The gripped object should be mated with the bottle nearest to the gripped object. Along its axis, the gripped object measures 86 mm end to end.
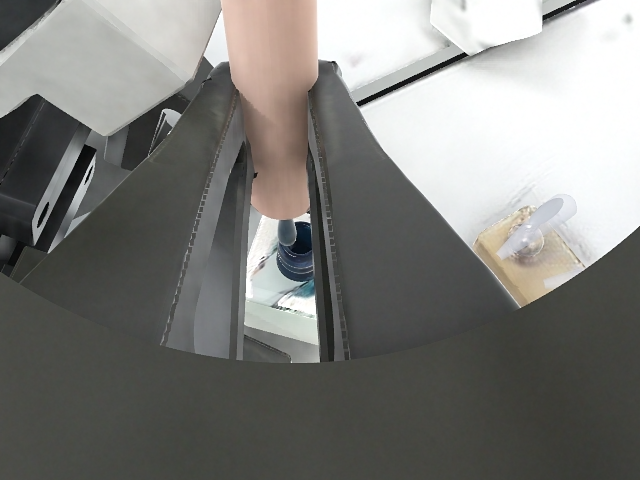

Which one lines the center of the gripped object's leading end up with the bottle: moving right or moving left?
Right
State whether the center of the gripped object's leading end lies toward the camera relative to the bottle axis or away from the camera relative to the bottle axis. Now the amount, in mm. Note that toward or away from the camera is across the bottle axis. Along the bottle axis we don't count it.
Toward, 1.8 mm
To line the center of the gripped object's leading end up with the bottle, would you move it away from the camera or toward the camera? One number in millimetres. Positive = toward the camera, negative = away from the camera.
-1.8
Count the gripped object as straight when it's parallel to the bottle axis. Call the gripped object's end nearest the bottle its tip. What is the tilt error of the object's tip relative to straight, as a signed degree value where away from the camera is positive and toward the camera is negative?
-2°
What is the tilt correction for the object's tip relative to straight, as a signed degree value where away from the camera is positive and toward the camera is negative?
+2°
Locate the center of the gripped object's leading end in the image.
[287, 240]
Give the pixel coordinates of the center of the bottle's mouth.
[300, 239]
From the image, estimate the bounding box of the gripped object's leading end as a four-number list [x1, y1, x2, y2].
[278, 232, 296, 247]
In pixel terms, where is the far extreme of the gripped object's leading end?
[286, 232]
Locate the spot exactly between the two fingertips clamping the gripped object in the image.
[277, 88]
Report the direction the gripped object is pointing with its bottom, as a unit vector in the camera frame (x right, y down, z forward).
[-0.01, 0.44, 0.90]
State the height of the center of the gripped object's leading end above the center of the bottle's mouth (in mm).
4.1 mm
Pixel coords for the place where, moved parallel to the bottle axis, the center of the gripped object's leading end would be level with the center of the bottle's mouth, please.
[287, 246]
